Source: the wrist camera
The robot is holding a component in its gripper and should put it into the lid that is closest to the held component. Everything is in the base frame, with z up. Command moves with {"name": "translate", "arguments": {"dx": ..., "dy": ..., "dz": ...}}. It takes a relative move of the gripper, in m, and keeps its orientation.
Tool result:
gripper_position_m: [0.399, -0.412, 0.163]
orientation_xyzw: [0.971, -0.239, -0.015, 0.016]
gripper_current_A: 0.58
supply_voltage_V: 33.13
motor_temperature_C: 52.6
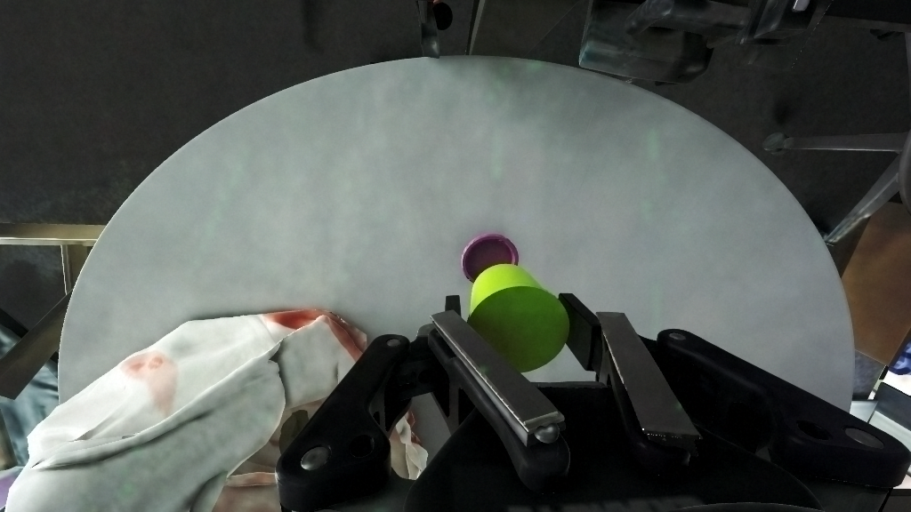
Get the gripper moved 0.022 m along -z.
{"name": "translate", "arguments": {"dx": 0.000, "dy": 0.000, "dz": -0.022}}
